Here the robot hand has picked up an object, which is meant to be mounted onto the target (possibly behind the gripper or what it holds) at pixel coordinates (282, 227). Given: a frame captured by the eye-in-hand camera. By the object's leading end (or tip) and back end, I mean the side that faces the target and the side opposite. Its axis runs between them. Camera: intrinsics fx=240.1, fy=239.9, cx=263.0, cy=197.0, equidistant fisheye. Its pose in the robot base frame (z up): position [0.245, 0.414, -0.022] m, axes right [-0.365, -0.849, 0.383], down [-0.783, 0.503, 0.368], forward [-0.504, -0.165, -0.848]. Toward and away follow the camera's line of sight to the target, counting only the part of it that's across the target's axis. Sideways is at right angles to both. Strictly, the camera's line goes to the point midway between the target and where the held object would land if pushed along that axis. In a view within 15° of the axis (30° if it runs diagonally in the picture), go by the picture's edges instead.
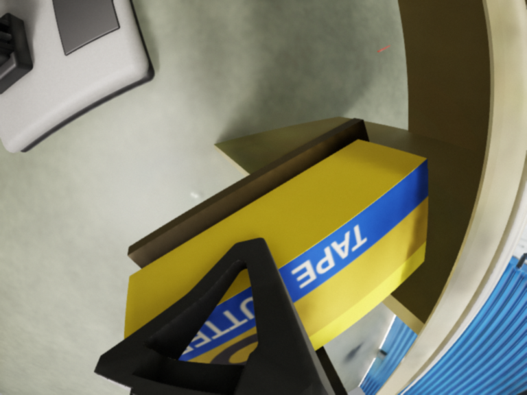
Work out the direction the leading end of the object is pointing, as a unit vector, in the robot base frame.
[-0.03, 0.00, -1.00]

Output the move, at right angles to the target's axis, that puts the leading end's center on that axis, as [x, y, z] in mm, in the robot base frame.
[7.4, -14.0, 0.0]

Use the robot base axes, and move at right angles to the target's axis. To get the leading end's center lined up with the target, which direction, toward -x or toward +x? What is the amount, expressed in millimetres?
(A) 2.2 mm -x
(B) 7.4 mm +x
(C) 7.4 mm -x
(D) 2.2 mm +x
B

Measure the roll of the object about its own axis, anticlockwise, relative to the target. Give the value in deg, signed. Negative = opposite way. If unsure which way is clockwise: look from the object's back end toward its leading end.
0.5

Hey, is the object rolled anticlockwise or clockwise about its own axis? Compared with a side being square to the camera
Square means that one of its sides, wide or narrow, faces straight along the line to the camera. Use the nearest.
Clockwise

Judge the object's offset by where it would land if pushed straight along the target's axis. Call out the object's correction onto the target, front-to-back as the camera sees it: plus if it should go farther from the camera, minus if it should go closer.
-4.6 mm

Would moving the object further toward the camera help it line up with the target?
Yes

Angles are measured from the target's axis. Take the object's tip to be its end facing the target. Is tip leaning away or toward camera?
away

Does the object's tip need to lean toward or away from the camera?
It needs to lean toward the camera.
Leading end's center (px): (275, 253)
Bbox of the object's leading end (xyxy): [129, 139, 374, 339]
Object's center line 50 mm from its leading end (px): (314, 303)
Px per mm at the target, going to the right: 1.5
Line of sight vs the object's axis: 42.2 degrees
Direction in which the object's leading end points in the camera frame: [-0.37, -0.35, 0.86]
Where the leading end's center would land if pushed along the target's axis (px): (268, 244)
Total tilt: 1.6 degrees
